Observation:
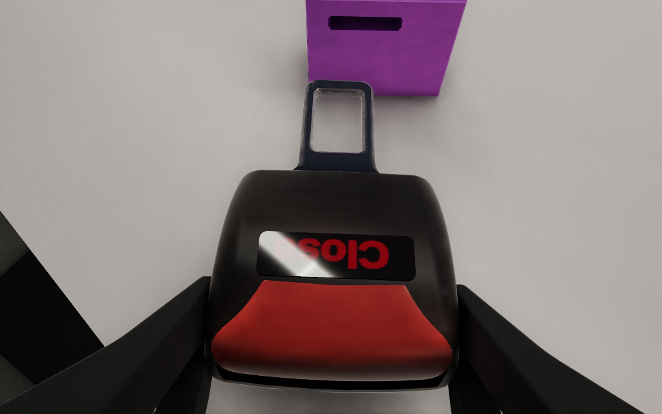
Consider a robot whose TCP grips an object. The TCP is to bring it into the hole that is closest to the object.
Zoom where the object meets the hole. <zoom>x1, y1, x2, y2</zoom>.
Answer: <zoom>180, 0, 530, 350</zoom>
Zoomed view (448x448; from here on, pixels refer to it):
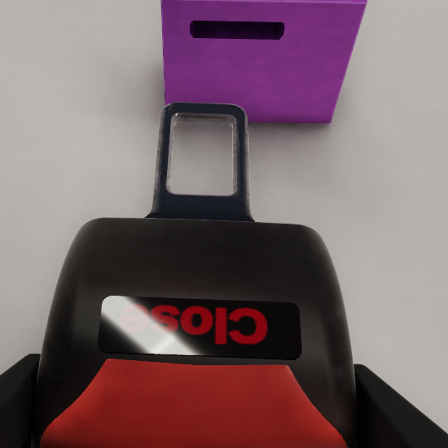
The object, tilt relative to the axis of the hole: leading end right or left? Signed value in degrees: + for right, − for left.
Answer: +1
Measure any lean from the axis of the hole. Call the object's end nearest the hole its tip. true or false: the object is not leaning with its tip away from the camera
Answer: false
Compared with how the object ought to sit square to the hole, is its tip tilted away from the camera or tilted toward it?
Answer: Away from the camera
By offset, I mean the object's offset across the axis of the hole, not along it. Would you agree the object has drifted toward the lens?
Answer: No
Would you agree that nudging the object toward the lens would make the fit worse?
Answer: No
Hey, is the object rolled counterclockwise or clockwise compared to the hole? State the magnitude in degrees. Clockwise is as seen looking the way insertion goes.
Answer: 0°
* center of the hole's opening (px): [237, 30]
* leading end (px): [204, 106]
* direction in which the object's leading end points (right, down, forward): [0.03, -0.81, 0.58]
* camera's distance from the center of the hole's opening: 17.0 cm
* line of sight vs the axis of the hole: 44°
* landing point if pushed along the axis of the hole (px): [204, 43]
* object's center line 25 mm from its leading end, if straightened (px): [203, 198]
